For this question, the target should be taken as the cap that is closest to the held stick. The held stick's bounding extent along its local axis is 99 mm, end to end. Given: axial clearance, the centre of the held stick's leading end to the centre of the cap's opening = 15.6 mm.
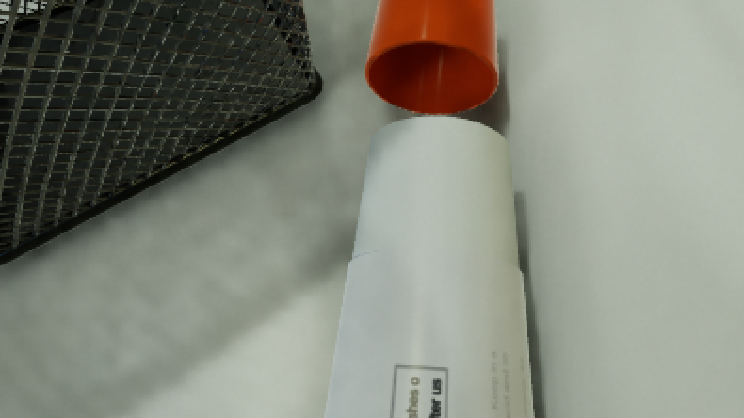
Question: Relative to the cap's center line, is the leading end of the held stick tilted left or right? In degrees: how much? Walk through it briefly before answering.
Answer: Leading end at (439, 151)
30 mm back along its center line: (431, 365)
If it were straight, that would be at (427, 365)
The difference has a component of 3.4 px right
At about 7.56 px/mm, that's 3.4 / 7.56 = 0.4 mm
Its tail end leans asin(0.4 / 30) = 1° that way, so its leading end points left
Answer: 1 deg left
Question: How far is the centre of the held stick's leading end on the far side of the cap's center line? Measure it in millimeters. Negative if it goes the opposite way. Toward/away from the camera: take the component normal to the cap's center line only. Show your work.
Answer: Leading end at (439, 151), cap at (430, 82)
Gap along the axis ≈ 15.6 mm
Pushed straight in, it lands at (443, 78)
Its miss has a component of 4.8 px to the near side
Scale that way ≈ 2.72 px/mm
Offset = 4.8 / 2.72 = 1.8 mm
Answer: -1.8
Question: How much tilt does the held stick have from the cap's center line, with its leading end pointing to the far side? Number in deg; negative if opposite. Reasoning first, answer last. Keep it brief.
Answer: If it were straight, the held stick would be seen about 66° from end-on
It's seen about 64° from end-on
Its tail end leans 66 - 64 = 2° to the near side, so its leading end points to the far side
Answer: 2
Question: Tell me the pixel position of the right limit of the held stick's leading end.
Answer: (509, 156)
